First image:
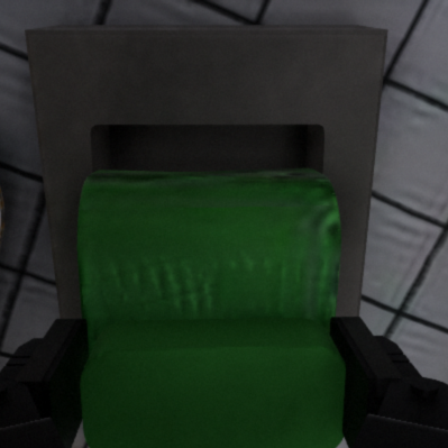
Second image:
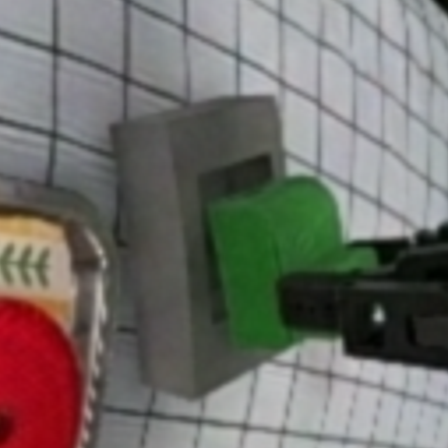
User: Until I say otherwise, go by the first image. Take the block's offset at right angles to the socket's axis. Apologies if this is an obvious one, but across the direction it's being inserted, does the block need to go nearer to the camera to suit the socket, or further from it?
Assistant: nearer
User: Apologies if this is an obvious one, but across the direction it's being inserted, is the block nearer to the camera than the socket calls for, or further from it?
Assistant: further
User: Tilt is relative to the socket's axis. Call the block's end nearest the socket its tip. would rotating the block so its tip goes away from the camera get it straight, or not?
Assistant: no
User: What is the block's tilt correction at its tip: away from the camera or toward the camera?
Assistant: The tip needs 8° toward the camera.
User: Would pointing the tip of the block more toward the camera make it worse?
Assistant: No
